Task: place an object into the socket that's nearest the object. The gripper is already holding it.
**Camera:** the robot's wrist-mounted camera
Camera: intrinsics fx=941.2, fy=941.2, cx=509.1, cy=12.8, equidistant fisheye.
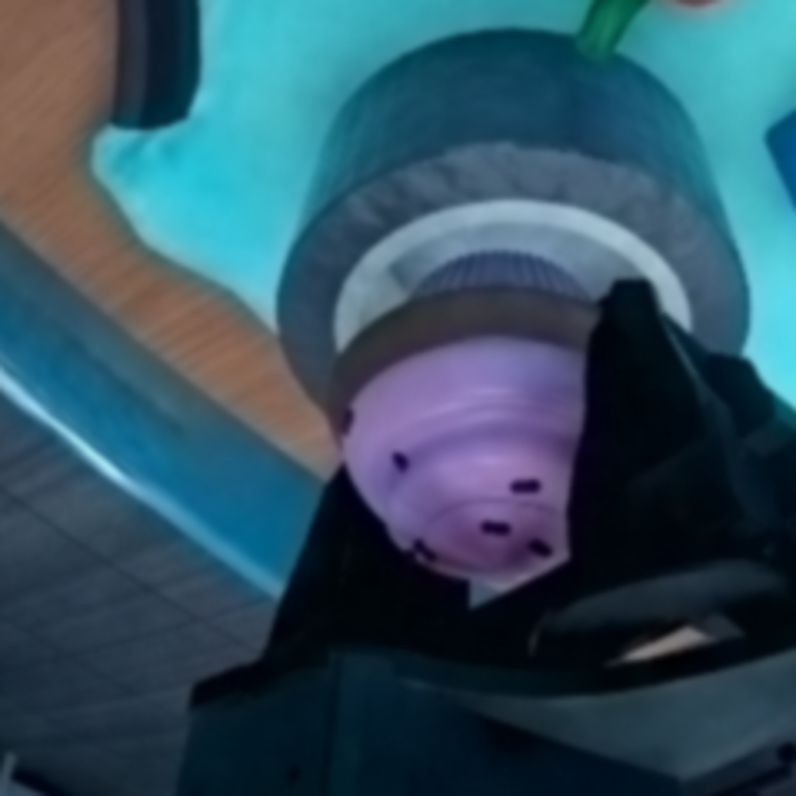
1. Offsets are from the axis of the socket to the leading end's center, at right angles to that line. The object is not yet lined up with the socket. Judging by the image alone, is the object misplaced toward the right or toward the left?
Toward the left
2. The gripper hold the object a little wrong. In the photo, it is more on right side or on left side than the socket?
Left side
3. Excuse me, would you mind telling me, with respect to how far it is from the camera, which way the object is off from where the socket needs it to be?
Too near the camera
